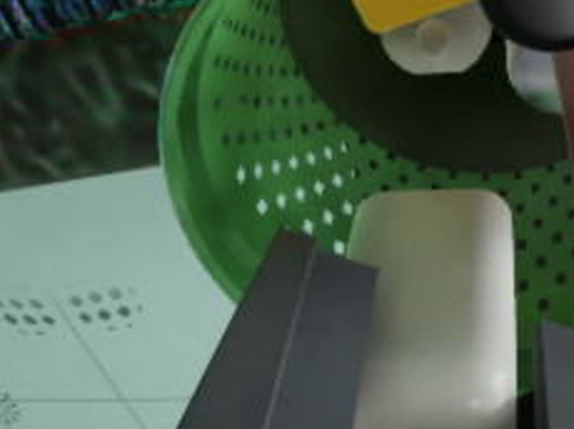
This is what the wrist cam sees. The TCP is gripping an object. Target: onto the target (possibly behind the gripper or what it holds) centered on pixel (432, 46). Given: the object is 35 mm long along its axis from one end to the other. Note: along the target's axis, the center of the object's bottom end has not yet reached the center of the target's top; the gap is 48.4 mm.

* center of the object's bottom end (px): (435, 248)
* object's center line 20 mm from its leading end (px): (426, 349)
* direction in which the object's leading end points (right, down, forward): [0.11, -0.55, 0.83]
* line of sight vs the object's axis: 38 degrees
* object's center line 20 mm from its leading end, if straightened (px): (426, 358)
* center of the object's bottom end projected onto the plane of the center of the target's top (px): (448, 73)
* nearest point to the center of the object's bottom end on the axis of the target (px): (414, 216)

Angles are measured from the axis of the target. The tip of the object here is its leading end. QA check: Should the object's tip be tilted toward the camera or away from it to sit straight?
The tip should be tilted 4° toward the camera.

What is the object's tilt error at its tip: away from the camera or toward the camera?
The tip is off by 4° away from the camera.

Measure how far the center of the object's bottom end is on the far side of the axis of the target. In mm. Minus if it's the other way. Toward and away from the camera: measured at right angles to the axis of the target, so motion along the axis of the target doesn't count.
5.5

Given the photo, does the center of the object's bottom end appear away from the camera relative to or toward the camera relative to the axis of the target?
away

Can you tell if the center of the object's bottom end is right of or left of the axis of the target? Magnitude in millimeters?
3.3 mm right

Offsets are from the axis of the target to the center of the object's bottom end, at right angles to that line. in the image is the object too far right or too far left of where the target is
too far right
